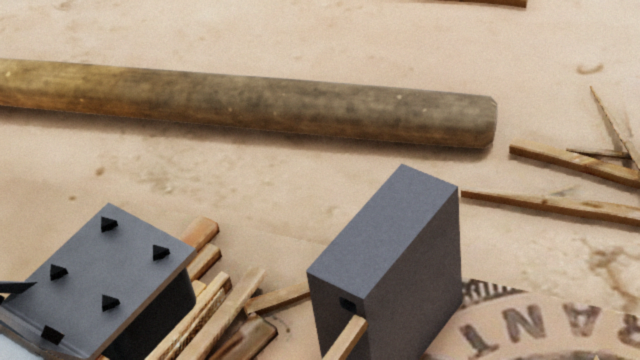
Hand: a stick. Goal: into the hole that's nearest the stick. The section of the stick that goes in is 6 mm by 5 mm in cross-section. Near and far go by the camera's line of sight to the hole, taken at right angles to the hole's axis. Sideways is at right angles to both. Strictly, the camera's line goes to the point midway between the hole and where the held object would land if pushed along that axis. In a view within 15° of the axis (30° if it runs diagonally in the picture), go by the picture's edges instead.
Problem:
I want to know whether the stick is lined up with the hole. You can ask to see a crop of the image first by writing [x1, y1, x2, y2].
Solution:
[320, 260, 420, 360]
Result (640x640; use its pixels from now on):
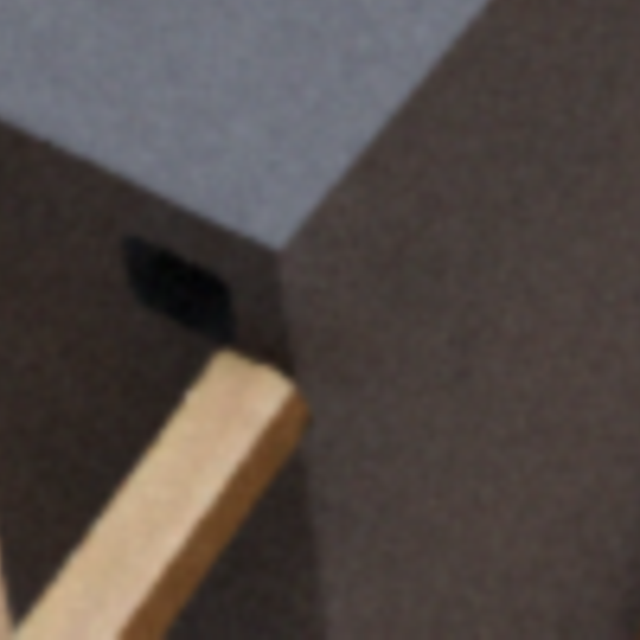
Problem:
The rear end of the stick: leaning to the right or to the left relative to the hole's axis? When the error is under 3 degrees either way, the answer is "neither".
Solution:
Right
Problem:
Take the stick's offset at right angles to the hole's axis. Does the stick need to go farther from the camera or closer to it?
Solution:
Farther from the camera, by 2.5 mm.
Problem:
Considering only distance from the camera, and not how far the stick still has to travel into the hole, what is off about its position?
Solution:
It is too close to the camera
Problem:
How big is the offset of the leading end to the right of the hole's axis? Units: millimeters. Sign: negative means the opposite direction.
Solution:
6.3
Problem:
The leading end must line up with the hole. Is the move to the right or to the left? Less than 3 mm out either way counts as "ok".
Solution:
Left
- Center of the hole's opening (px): (179, 290)
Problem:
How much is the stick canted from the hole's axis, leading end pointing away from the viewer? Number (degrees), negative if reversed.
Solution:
-11
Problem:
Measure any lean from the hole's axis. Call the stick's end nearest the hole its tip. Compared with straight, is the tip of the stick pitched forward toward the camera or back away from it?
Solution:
The tip is pitched forward toward the camera.
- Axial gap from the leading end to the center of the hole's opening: 2.3 mm
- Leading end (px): (265, 385)
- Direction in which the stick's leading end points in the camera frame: [0.56, -0.74, 0.37]
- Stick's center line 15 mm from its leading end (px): (97, 627)
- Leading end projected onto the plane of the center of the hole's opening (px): (291, 354)
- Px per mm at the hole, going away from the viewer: 9.6
